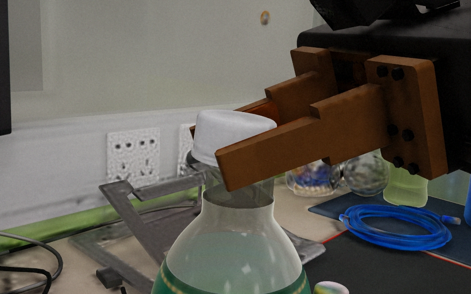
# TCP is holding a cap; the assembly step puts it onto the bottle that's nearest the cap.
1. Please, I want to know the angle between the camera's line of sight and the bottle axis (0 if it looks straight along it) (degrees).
73
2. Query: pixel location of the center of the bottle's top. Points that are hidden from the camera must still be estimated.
(239, 174)
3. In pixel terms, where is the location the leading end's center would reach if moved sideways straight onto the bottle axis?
(240, 163)
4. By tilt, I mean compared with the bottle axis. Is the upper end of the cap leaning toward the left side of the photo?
No
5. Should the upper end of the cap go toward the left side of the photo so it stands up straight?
Yes
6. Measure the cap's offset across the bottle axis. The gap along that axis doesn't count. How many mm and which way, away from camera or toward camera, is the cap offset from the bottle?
4.9 mm away from the camera.
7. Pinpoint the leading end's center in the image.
(231, 158)
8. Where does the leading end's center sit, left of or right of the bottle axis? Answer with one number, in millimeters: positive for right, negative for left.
-3.3
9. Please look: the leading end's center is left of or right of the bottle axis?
Left
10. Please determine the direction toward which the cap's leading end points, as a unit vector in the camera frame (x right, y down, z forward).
[-0.13, 0.97, 0.22]
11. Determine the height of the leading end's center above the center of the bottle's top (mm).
4.2
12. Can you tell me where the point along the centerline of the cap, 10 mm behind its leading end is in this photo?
(235, 132)
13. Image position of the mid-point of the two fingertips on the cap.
(209, 155)
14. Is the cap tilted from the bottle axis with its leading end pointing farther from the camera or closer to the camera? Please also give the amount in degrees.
1 degree closer
